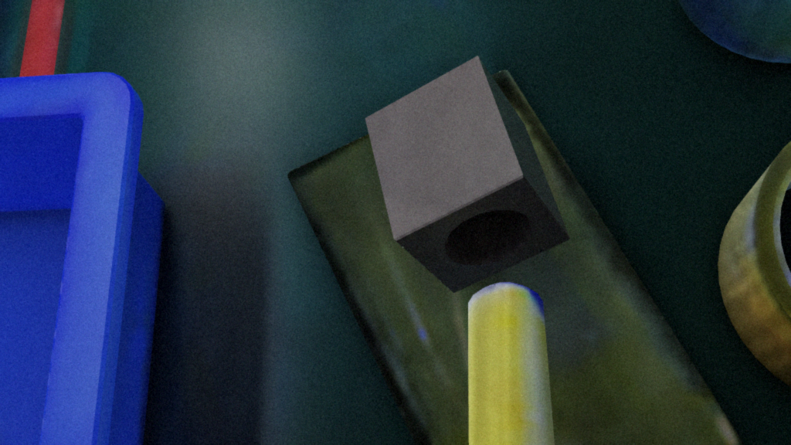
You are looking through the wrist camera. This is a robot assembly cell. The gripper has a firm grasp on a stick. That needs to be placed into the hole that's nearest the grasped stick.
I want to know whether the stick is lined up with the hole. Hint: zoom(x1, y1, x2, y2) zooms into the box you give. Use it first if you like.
zoom(330, 45, 730, 445)
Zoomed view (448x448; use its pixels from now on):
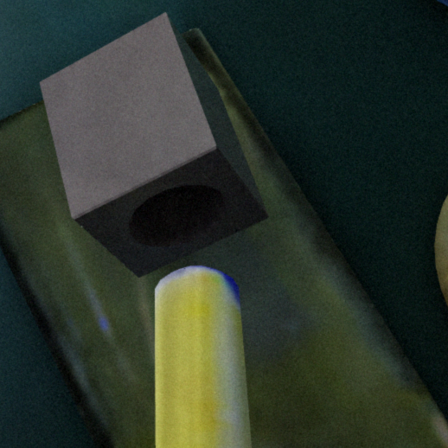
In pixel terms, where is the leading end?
(196, 283)
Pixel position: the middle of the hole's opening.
(178, 217)
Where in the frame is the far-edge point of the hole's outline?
(186, 243)
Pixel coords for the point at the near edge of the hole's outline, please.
(169, 188)
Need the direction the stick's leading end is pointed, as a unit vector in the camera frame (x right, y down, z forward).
[0.06, -0.74, 0.67]
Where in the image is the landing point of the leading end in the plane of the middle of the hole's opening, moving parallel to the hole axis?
(177, 225)
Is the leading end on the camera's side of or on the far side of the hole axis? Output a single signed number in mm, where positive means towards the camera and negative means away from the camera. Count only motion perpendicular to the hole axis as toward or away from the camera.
-3.7
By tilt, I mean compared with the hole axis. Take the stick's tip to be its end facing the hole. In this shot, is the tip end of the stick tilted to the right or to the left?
It's tilted to the right.
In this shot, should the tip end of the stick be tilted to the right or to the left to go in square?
It should be tilted to the left.
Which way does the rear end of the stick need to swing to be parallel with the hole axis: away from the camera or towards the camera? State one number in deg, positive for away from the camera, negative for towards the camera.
9
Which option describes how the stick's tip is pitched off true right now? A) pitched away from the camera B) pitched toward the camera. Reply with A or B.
A
